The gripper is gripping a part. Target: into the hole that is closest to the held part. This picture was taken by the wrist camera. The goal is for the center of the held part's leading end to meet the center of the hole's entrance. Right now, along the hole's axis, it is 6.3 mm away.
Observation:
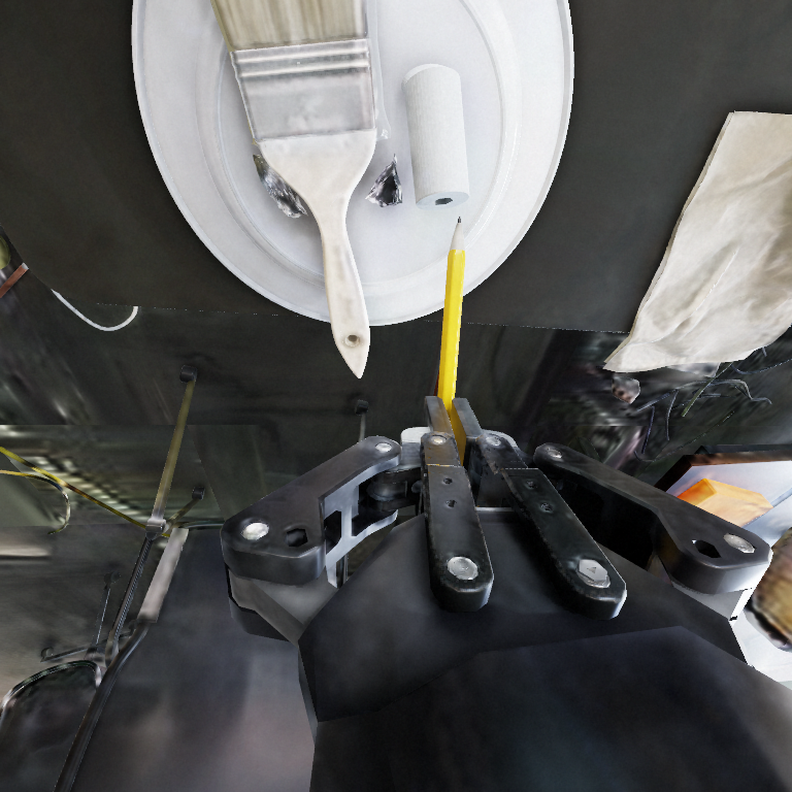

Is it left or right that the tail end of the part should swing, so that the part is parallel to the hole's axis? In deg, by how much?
Right, 10 degrees
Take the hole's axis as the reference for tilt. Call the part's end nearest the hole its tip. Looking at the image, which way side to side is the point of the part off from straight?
Right
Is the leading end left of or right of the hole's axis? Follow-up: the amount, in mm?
Right, 6.3 mm
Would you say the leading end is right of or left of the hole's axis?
Right
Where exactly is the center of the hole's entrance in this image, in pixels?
(442, 201)
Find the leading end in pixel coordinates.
(459, 216)
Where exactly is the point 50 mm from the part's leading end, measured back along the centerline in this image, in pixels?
(450, 340)
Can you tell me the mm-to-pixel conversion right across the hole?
2.5
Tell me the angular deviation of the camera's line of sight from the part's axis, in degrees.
74 degrees
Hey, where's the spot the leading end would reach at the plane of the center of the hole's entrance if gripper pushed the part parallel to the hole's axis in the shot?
(458, 200)
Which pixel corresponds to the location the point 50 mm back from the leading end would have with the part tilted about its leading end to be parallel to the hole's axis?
(470, 339)
